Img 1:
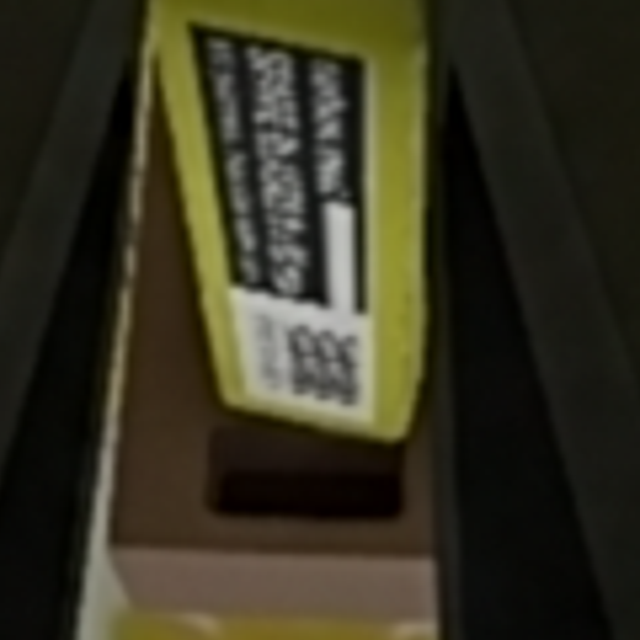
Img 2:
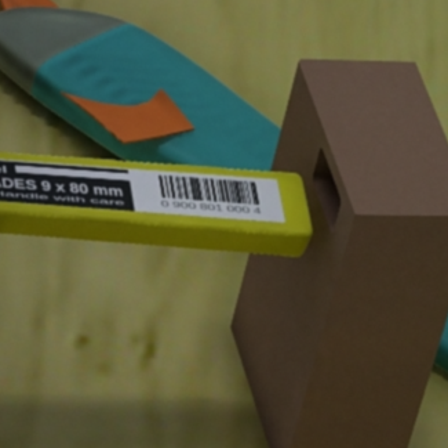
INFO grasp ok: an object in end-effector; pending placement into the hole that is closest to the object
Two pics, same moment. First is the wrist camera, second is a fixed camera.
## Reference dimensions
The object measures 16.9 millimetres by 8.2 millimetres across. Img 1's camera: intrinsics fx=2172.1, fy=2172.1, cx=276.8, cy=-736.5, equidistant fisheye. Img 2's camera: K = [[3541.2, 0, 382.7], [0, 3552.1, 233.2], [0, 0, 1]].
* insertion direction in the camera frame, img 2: [0.94, 0.01, 0.33]
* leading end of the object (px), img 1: (321, 385)

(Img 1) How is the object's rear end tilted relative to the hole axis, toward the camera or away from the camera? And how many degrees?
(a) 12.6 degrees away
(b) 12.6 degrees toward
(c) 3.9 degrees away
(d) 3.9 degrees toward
d

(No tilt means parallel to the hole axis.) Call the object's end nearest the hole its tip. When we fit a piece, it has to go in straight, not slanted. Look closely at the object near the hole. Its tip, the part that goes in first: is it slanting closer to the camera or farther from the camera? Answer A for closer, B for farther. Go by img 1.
B
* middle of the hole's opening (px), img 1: (305, 473)
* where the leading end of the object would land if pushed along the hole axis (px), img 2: (317, 215)
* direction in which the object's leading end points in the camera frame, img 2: [0.93, 0.07, 0.36]
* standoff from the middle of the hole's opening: 3.1 mm

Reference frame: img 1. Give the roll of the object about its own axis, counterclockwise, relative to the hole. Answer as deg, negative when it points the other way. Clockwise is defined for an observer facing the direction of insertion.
-11.5
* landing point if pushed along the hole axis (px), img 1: (322, 396)
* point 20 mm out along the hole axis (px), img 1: (296, 405)
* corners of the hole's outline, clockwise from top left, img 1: (209, 423), (405, 429), (403, 522), (202, 516)
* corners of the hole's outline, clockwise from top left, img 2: (321, 144), (341, 200), (332, 235), (311, 179)
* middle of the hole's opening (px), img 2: (326, 190)
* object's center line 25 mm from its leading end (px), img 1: (317, 305)

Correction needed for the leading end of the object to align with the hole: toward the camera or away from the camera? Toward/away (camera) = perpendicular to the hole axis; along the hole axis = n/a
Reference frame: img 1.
toward
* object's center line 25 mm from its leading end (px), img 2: (187, 206)
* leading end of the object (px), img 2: (303, 215)
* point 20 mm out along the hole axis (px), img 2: (232, 188)
